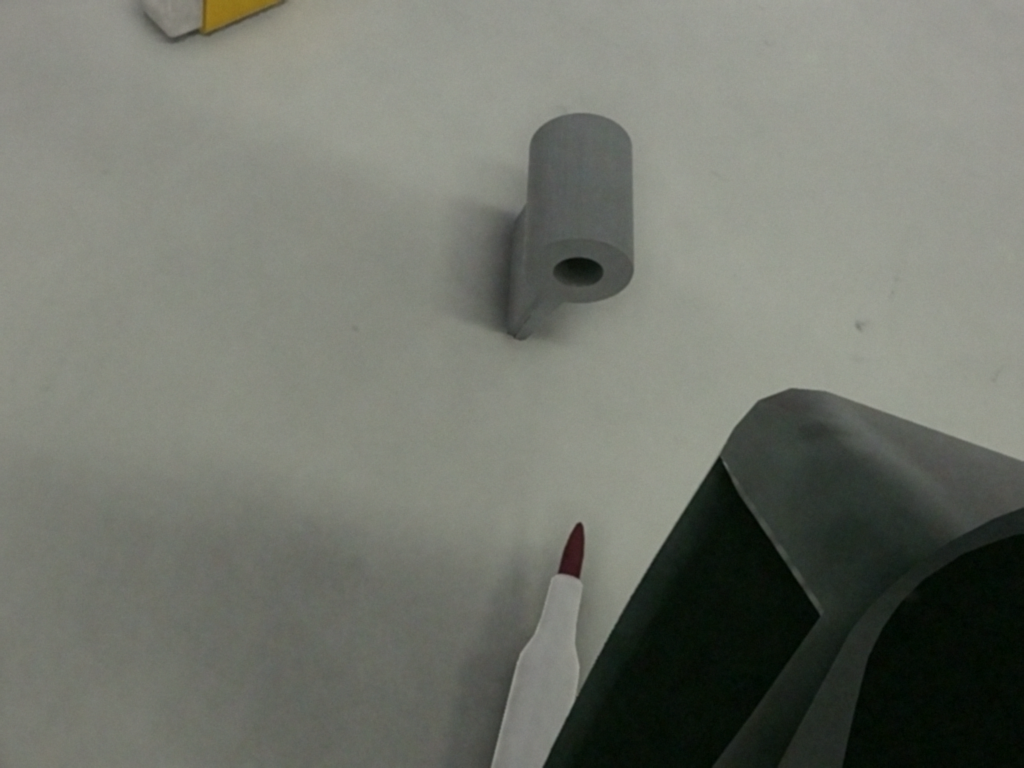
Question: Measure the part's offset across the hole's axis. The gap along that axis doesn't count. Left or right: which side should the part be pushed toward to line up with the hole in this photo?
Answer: left

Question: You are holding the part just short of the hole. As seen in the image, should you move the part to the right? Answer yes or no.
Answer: No

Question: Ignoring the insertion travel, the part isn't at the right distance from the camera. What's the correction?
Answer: Bring it closer to the camera.

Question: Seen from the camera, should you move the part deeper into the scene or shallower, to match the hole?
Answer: Shallower

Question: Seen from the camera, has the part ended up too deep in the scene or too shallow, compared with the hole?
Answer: Too deep

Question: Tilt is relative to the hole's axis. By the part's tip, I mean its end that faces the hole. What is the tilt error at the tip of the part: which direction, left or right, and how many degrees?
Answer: Right, 11°

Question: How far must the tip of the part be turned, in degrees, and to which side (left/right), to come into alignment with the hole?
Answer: 11 degrees, left

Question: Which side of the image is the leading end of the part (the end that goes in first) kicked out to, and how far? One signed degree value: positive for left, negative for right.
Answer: -11°
